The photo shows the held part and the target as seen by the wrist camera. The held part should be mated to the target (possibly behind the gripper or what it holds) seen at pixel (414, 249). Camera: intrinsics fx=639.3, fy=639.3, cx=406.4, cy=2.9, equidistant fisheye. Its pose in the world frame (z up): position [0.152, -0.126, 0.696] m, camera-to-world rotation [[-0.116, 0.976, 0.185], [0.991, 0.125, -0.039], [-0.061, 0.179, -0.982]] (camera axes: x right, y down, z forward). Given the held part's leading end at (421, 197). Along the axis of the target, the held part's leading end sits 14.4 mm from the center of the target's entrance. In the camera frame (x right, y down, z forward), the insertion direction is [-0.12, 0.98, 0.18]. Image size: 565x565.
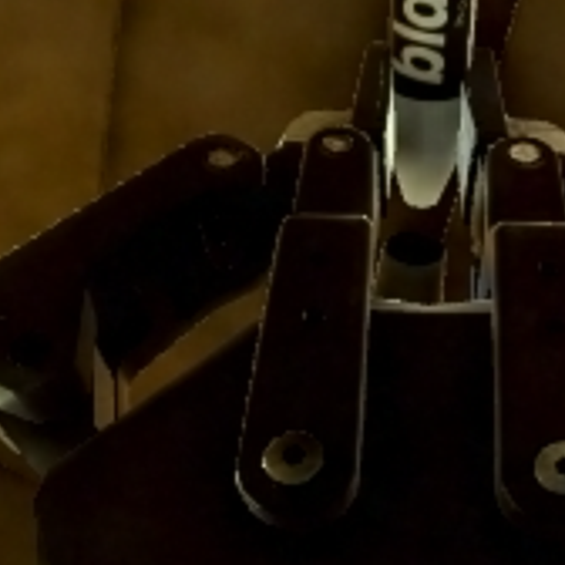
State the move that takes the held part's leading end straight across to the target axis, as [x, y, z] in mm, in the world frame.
[0.0, 0.1, -0.2]

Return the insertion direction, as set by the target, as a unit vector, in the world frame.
[1.00, 0.00, 0.01]

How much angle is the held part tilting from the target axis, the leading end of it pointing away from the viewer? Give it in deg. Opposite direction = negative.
5

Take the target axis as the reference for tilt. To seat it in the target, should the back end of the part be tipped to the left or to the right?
right

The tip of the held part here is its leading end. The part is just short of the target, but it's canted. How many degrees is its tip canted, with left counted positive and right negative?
-4°
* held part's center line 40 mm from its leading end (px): (431, 33)
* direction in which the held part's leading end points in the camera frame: [-0.04, 0.96, 0.26]
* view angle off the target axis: 58°
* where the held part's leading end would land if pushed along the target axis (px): (413, 249)
